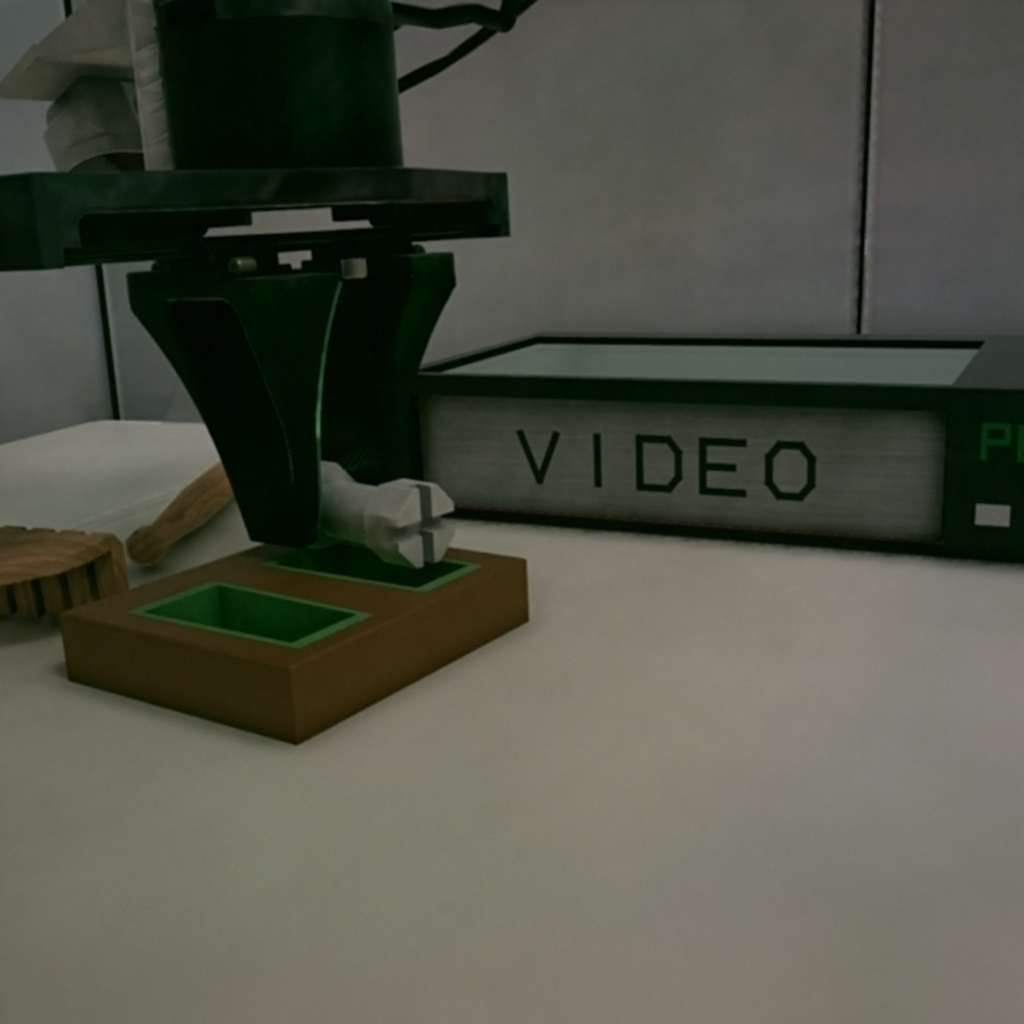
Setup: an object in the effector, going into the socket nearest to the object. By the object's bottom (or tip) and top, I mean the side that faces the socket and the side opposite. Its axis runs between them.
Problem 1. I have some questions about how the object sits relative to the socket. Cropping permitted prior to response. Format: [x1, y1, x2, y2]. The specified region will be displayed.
[210, 390, 510, 690]
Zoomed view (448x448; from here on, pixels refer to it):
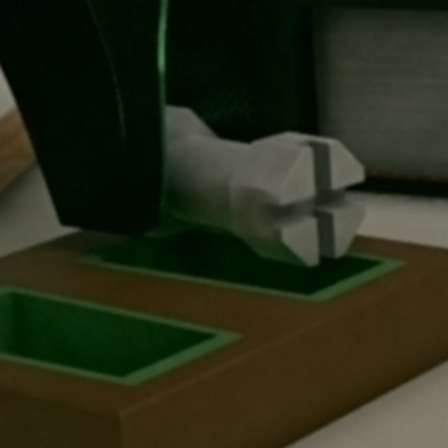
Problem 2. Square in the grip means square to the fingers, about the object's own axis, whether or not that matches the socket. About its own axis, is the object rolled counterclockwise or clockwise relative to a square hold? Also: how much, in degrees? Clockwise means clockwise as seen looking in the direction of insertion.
clockwise, 7°
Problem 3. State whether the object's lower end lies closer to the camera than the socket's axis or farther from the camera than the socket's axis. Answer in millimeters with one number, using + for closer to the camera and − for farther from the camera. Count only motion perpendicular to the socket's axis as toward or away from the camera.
-7.5
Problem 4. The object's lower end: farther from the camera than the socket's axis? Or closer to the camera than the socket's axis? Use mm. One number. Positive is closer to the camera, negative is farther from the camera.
-7.5
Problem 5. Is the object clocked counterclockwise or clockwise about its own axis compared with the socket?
clockwise
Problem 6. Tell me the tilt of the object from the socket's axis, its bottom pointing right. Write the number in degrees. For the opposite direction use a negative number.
0
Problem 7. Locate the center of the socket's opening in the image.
[241, 260]
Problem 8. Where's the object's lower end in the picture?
[236, 246]
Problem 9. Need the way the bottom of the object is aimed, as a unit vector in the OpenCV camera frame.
[0.04, 0.97, 0.25]
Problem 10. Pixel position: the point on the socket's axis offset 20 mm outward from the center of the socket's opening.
[233, 146]
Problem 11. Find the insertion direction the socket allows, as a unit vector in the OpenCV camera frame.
[0.04, 0.97, 0.24]
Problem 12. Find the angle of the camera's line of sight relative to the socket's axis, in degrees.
74°
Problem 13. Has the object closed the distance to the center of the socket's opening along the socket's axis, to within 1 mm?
yes
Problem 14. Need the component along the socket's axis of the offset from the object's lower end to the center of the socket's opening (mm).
0.4 mm
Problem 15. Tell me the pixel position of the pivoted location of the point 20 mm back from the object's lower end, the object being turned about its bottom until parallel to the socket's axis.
[228, 135]
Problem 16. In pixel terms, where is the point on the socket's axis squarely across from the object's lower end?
[241, 258]
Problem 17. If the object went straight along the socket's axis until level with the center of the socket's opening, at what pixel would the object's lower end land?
[237, 248]
